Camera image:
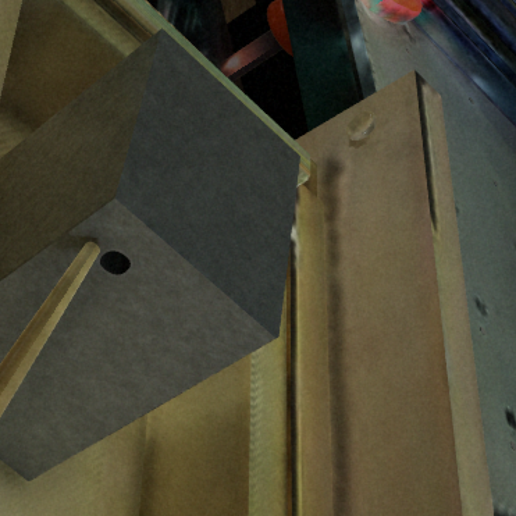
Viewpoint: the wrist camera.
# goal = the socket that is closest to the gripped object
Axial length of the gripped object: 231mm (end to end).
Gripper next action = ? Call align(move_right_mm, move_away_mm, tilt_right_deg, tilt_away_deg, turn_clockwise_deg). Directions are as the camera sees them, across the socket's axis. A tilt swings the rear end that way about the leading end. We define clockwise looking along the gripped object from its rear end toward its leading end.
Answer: align(4.5, 3.2, 12, -4, 0)
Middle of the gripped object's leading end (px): (92, 248)
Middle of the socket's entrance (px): (115, 262)
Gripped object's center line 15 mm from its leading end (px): (56, 302)
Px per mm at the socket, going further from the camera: 4.2
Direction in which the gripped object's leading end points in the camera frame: [0.46, -0.59, 0.67]
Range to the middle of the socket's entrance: 25.2 cm
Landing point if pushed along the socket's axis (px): (93, 243)
